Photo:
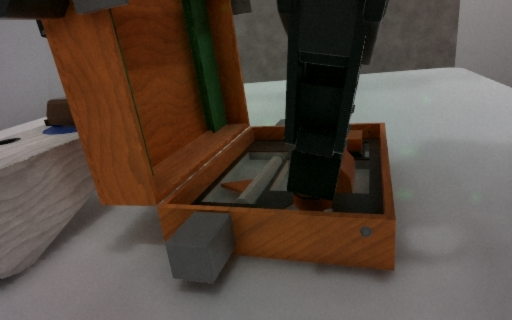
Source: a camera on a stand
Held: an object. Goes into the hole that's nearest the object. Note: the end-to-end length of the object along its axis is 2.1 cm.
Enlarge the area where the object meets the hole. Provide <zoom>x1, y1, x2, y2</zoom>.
<zoom>260, 150, 380, 270</zoom>
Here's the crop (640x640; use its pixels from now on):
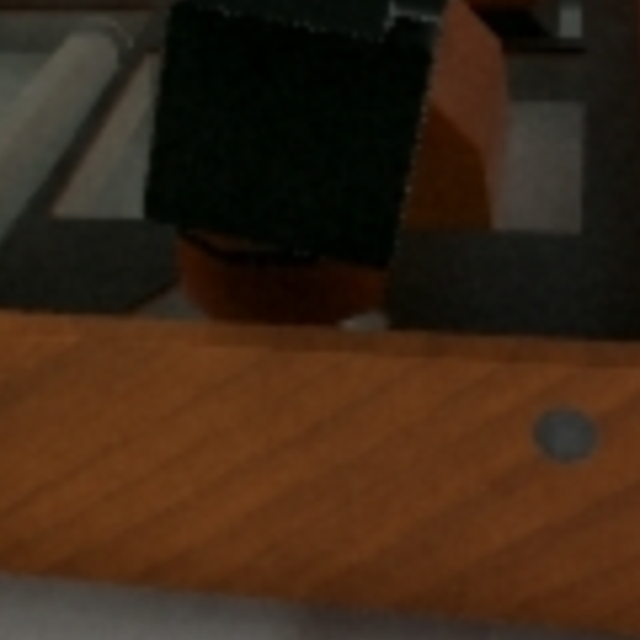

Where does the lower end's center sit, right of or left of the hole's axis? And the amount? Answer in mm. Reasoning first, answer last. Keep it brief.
Lower end at [286, 291], hole at [257, 314]
Gap along the axis ≈ 1.0 mm
Pushed straight in, it lands at [286, 303]
Its miss has a component of 30.3 px right
Scale that way ≈ 13.12 px/mm
Offset = 30.3 / 13.12 = 2.3 mm
Final answer: right, 2.3 mm

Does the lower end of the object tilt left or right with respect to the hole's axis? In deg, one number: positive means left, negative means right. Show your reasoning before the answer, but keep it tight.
Lower end at [286, 291]
10 mm back along its center line: [277, 172]
If it were straight, that would be at [278, 173]
The difference has a component of 0.8 px left
At about 13.43 px/mm, that's 0.8 / 13.43 = 0.1 mm
Its back end leans asin(0.1 / 10) = 1° that way, so its lower end points right
Final answer: -1

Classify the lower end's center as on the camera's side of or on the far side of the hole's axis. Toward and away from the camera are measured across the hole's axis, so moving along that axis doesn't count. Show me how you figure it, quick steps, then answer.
Lower end at [286, 291], hole at [257, 314]
Gap along the axis ≈ 1.0 mm
Pushed straight in, it lands at [286, 303]
Its miss has a component of 9.6 px away from the camera
Scale that way ≈ 6.22 px/mm
Offset = 9.6 / 6.22 = 1.5 mm
Final answer: far side
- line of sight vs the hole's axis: 62°
